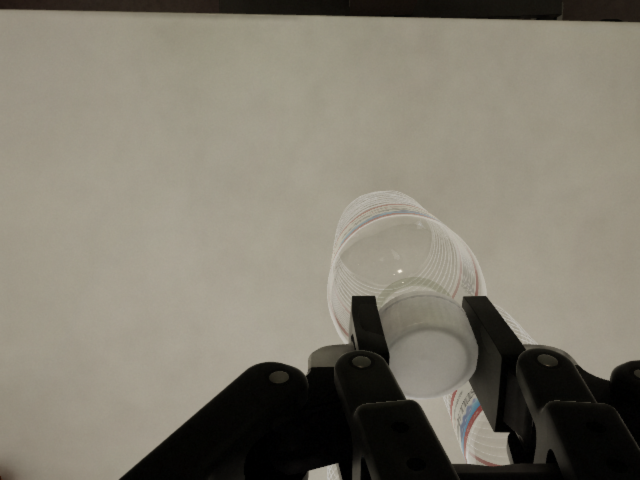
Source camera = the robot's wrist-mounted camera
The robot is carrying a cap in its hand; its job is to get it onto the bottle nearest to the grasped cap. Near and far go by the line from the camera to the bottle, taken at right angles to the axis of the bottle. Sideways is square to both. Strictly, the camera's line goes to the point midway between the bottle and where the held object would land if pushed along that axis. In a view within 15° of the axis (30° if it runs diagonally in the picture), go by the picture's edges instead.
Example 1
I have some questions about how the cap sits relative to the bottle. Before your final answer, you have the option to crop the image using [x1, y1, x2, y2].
[320, 200, 520, 400]
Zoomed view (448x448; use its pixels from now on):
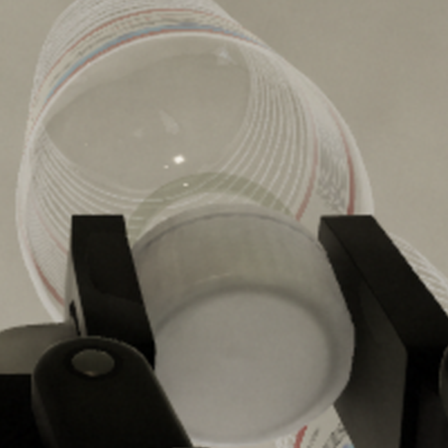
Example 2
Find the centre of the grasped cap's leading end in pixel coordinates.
[221, 293]
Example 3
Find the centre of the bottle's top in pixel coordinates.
[212, 268]
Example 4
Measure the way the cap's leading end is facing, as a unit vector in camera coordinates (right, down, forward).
[-0.01, -0.44, 0.90]
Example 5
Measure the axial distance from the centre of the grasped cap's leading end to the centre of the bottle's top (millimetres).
29.0
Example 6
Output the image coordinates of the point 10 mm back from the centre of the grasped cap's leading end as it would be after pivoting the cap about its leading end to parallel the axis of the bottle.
[231, 320]
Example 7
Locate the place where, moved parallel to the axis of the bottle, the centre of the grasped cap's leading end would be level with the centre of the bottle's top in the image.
[197, 231]
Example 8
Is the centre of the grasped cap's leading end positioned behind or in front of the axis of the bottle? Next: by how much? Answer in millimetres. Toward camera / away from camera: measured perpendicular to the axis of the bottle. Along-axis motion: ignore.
6.3 mm in front
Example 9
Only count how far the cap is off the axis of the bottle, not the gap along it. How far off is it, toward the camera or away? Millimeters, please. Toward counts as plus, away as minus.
+6.3 mm
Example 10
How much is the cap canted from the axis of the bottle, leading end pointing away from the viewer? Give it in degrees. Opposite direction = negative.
-16.6
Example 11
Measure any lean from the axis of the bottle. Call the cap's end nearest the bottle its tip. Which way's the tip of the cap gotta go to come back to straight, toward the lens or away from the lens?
Away
